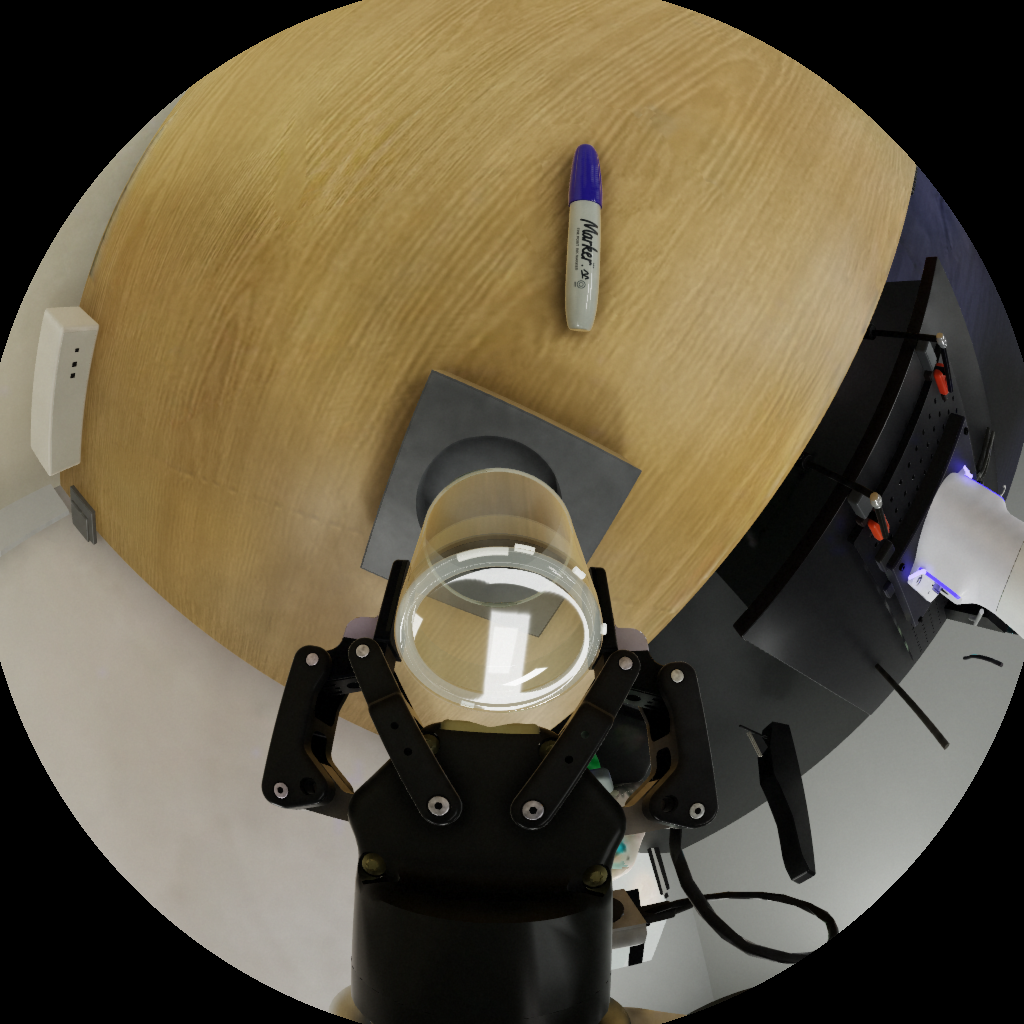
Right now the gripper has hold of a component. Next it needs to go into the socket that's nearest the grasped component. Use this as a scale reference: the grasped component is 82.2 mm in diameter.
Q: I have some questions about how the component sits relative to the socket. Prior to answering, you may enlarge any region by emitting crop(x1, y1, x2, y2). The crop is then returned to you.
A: crop(280, 360, 680, 760)
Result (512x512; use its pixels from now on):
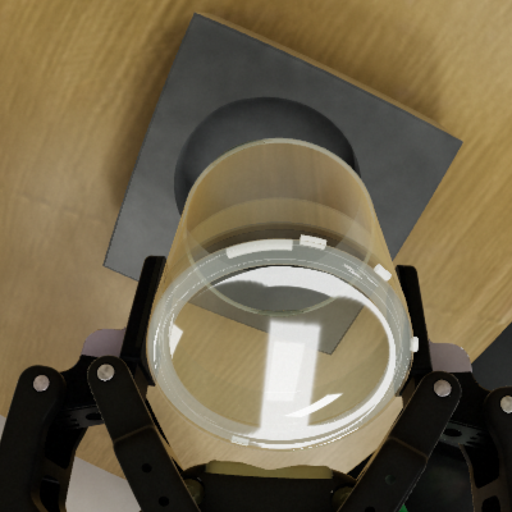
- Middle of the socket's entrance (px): (265, 191)
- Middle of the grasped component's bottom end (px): (277, 232)
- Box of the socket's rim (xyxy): [174, 97, 361, 273]
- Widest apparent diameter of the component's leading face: 192 px
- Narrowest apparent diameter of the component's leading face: 176 px
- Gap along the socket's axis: 20.0 mm
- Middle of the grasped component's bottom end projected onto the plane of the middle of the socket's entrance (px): (278, 213)
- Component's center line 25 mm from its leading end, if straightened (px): (276, 262)
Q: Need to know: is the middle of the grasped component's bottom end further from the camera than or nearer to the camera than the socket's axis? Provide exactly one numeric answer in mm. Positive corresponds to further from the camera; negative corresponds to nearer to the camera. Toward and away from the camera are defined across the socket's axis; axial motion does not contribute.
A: 10.4
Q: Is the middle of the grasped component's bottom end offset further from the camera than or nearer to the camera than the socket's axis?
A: Further
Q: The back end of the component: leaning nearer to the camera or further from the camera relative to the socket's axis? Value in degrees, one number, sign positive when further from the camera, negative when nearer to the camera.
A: -2
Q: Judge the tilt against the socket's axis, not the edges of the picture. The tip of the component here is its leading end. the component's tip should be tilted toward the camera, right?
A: yes
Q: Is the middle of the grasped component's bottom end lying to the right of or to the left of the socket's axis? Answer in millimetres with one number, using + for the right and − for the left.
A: 6.7
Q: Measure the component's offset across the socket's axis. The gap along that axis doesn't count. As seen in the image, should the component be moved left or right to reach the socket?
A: Left
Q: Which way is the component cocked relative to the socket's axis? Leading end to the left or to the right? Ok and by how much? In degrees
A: 1° left
